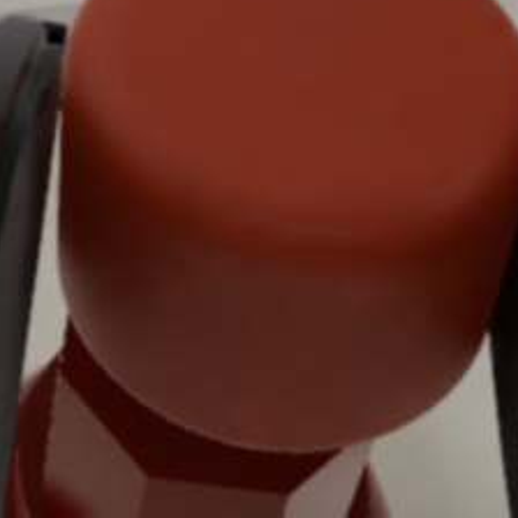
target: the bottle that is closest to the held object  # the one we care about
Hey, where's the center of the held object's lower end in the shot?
[274, 253]

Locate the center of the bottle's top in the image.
[225, 332]

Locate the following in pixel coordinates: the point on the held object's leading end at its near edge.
[226, 447]

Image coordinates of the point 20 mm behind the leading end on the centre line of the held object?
[306, 42]

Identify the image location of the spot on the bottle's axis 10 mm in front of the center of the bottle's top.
[247, 245]

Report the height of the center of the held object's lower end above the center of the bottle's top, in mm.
9.8 mm

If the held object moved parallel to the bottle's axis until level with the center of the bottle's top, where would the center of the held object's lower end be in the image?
[251, 338]

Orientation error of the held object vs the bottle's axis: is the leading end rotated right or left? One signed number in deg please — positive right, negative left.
+4.2

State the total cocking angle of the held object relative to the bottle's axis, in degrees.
4.2°
